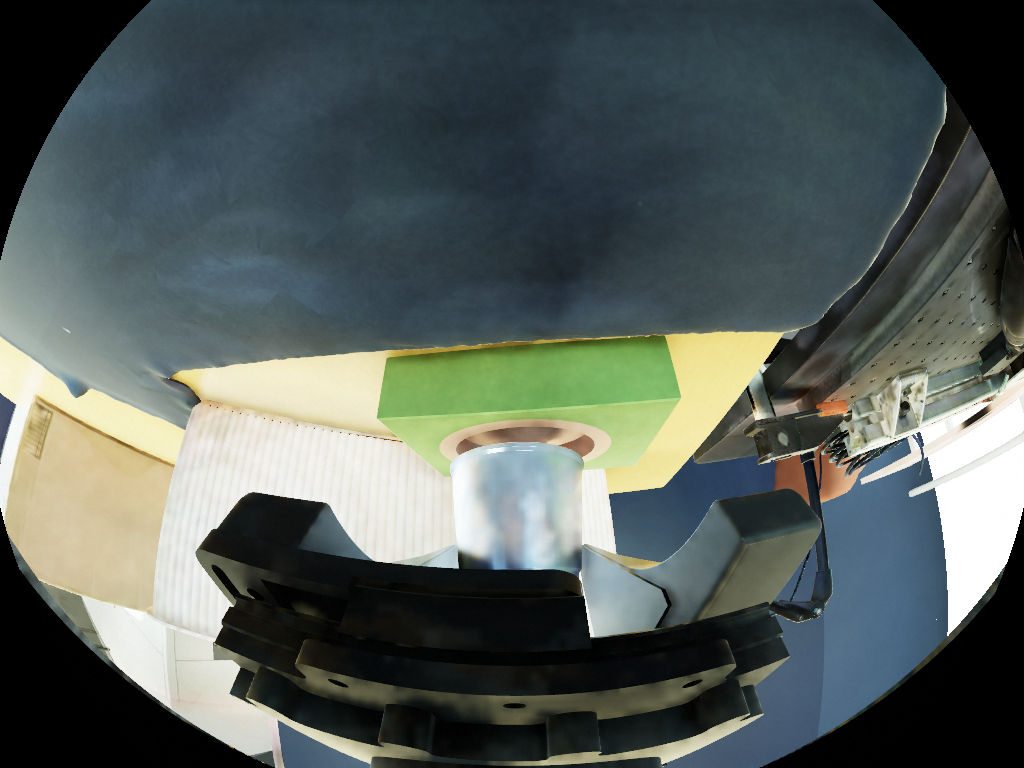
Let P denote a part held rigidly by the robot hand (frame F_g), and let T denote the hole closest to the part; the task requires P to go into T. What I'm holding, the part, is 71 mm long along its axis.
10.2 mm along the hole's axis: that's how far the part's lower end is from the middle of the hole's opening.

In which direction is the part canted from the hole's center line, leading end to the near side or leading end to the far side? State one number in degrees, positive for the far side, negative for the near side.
6
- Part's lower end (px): [517, 468]
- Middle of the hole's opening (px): [525, 451]
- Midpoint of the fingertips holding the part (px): [517, 553]
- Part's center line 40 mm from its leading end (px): [519, 547]
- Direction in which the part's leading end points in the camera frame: [-0.03, -0.82, 0.57]
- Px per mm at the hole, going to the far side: 0.6
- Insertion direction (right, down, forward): [-0.02, -0.88, 0.48]
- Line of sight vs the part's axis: 69°
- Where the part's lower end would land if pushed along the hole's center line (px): [516, 449]
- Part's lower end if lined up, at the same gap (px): [526, 470]
